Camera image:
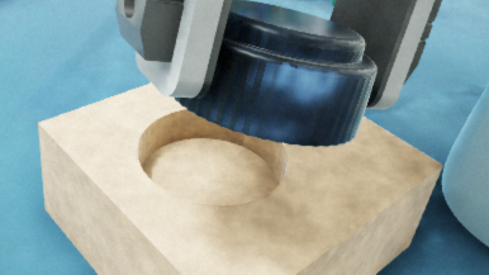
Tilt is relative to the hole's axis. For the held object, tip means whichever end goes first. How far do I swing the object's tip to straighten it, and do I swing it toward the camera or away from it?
17°, away from the camera
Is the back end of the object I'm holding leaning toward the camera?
No.
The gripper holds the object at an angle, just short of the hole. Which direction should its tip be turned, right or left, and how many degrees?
Right, 5 degrees
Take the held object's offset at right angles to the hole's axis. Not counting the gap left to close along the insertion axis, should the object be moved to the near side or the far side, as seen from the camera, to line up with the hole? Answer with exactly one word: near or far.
far
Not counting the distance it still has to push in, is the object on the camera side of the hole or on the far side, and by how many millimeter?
On the camera side, 23.3 mm.
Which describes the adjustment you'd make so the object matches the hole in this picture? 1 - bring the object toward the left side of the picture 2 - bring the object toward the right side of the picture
1
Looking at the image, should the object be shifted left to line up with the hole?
Yes
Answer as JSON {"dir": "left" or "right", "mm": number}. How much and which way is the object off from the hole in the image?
{"dir": "right", "mm": 10.1}
